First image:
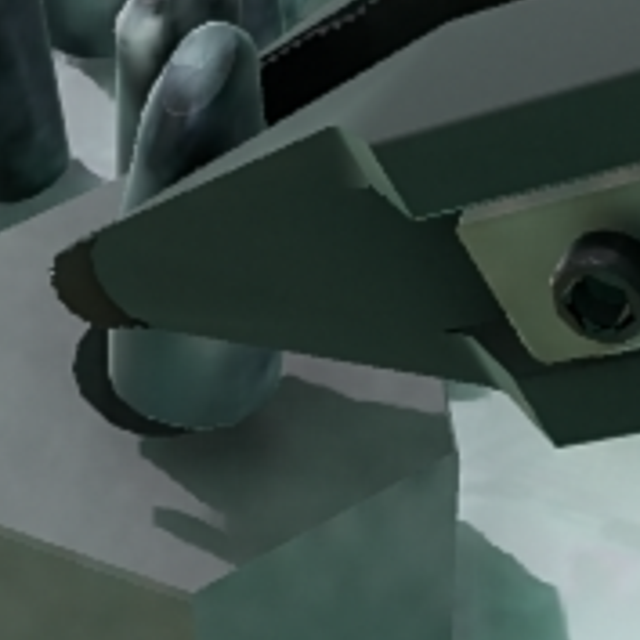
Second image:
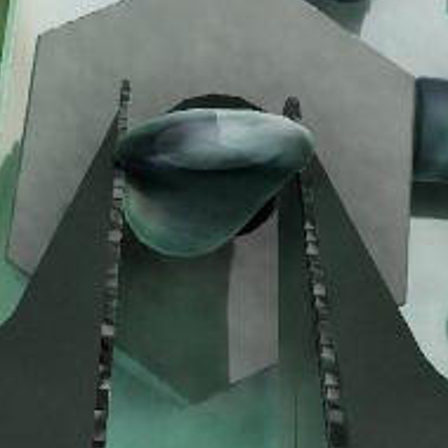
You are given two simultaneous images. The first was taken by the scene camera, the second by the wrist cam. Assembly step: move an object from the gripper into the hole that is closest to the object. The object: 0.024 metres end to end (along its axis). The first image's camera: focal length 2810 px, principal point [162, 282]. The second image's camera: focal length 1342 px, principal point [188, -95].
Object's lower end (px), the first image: [195, 373]
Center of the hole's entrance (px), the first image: [171, 360]
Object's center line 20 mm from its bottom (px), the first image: [200, 129]
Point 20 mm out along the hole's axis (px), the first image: [158, 129]
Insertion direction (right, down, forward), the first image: [0.04, 0.73, 0.69]
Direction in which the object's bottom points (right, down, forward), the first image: [-0.01, 0.75, 0.66]
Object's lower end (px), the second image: [183, 192]
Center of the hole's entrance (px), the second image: [216, 164]
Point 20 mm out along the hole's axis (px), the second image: [236, 115]
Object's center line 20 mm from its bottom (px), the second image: [211, 156]
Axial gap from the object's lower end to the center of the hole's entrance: 2.7 mm
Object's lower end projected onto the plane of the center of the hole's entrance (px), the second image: [182, 197]
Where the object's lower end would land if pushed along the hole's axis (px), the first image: [196, 402]
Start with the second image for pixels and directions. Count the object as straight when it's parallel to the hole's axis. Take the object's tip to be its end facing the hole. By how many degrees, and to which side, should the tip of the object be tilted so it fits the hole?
2.8° to the right
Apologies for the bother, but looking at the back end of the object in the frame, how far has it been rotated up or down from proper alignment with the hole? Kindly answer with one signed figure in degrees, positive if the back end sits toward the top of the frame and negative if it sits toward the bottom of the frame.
-1.9°
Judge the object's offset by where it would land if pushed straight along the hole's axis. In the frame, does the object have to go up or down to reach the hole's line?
It has to go up in the frame.
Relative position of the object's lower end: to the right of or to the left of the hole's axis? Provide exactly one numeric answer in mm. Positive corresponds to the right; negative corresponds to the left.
-3.1
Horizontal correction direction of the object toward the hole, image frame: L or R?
R
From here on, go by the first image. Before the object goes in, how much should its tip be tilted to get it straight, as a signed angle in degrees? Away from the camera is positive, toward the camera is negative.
+1.8°
